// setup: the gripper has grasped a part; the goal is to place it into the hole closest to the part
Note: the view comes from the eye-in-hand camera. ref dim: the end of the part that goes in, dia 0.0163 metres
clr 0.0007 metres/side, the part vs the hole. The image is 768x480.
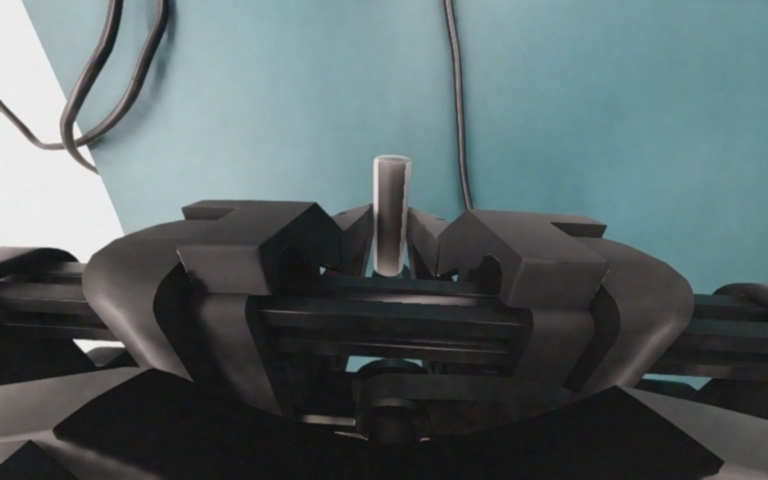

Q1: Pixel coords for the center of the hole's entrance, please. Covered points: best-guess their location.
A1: (387, 276)
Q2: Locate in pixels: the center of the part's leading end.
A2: (388, 268)
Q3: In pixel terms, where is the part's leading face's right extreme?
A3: (402, 269)
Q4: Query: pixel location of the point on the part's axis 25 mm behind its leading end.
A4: (390, 228)
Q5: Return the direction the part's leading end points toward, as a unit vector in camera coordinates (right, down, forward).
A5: [-0.03, 0.87, 0.50]
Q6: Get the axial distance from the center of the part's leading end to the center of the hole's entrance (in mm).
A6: 7
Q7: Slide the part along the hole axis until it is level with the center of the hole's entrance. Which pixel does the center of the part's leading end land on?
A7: (387, 276)
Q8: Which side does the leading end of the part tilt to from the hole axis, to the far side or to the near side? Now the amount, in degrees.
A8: 13° to the near side
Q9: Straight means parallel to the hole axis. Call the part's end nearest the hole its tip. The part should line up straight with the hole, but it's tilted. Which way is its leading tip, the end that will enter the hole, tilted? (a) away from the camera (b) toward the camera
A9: b
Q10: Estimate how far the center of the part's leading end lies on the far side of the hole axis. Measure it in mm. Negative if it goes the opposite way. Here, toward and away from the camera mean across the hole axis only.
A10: 0
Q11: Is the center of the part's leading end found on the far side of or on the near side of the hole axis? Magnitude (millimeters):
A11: 0 mm
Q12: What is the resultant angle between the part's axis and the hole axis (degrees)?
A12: 13
